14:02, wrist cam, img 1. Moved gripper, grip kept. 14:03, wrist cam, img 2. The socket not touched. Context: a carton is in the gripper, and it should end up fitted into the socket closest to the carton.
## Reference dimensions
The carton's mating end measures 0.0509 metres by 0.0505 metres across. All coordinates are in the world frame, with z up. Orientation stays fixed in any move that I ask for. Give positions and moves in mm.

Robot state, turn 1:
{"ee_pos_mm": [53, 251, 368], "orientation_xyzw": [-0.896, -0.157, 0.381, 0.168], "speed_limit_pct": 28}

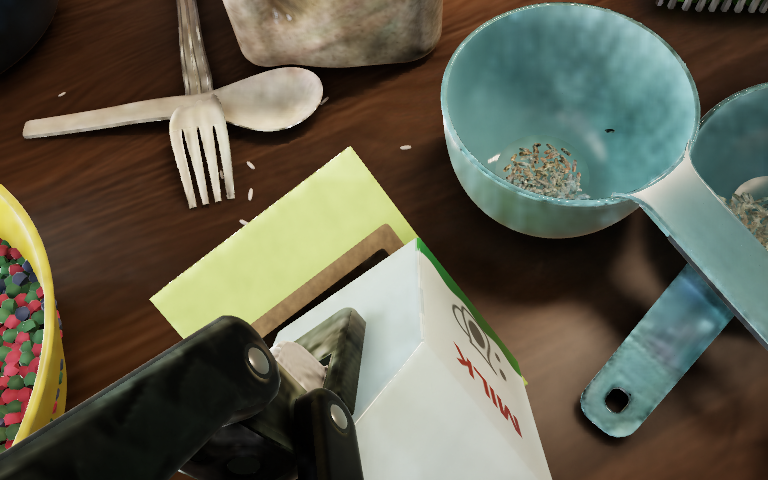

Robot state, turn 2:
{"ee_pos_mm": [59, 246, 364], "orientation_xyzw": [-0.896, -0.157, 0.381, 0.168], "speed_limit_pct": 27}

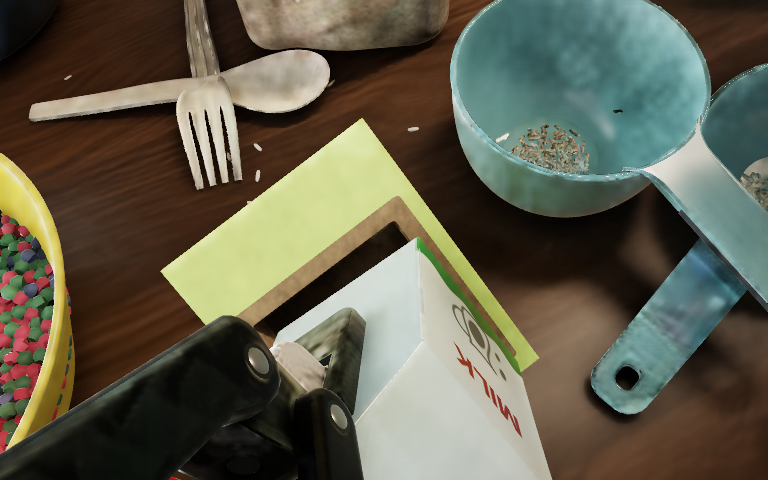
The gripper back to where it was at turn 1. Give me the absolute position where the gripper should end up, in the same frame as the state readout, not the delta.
[53, 251, 368]
